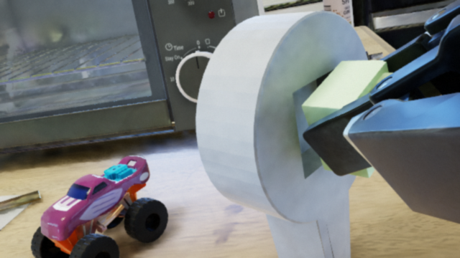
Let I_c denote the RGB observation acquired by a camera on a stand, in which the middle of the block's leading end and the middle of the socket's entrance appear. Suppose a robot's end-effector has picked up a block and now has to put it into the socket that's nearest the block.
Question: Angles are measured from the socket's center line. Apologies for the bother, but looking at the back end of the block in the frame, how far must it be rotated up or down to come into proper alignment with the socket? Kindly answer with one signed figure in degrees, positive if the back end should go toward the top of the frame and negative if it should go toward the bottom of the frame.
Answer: -2°

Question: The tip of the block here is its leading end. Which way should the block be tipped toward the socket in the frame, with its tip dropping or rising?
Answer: rising

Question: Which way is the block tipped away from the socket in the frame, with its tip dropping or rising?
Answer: dropping

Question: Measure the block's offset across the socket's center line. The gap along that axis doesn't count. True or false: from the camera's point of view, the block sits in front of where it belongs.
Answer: True

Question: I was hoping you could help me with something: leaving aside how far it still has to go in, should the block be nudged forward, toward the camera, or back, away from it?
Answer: back

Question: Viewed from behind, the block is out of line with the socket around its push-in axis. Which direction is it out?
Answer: Counterclockwise

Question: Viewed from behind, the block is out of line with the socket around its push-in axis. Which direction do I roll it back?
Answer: Clockwise

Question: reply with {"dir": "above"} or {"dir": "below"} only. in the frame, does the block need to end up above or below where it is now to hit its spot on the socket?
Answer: {"dir": "below"}

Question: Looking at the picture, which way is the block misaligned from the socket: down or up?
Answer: Up
